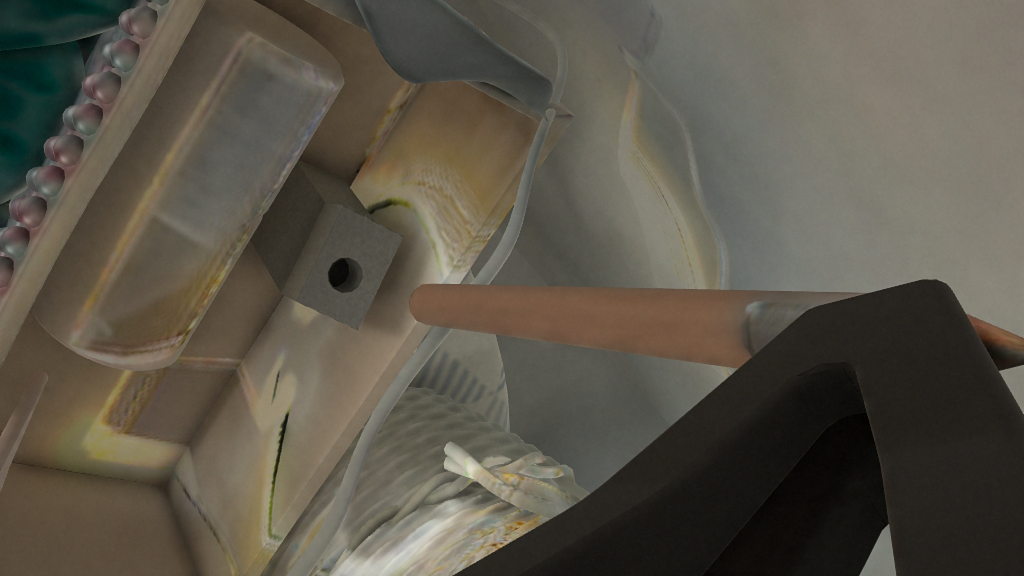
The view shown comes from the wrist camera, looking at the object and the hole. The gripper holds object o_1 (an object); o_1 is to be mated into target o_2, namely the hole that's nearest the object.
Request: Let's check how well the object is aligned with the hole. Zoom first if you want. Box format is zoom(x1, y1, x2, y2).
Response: zoom(290, 160, 510, 380)
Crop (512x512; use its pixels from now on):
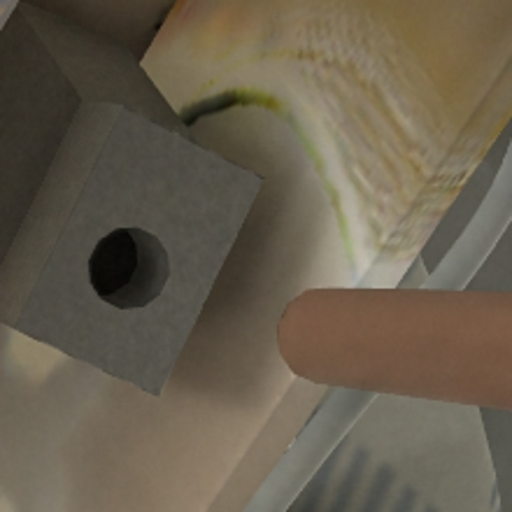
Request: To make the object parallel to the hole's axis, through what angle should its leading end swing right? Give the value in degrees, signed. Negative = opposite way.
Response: -1
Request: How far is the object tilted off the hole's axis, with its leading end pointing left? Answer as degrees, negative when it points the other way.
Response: -1
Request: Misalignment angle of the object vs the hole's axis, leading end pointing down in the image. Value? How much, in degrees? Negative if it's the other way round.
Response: 5
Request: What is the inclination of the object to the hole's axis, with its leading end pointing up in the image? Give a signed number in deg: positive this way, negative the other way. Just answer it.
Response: -5
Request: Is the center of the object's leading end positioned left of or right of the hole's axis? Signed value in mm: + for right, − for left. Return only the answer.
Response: -1.2
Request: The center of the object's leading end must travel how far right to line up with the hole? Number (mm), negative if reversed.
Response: 1.2
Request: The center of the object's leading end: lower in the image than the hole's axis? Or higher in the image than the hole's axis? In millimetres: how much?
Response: 0.8 mm higher
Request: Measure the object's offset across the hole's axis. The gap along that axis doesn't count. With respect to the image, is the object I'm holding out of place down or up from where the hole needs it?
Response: up
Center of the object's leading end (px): [323, 335]
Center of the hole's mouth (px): [129, 268]
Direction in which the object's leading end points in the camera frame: [-0.36, -0.01, 0.93]
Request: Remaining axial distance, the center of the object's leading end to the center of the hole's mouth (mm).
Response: Hard to tell when looking along the axis: probably 73 to 108 mm. A side view would help.
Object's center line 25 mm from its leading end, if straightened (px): [407, 365]
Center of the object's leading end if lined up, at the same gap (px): [334, 343]
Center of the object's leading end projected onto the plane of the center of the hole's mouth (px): [119, 262]
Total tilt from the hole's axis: 5°
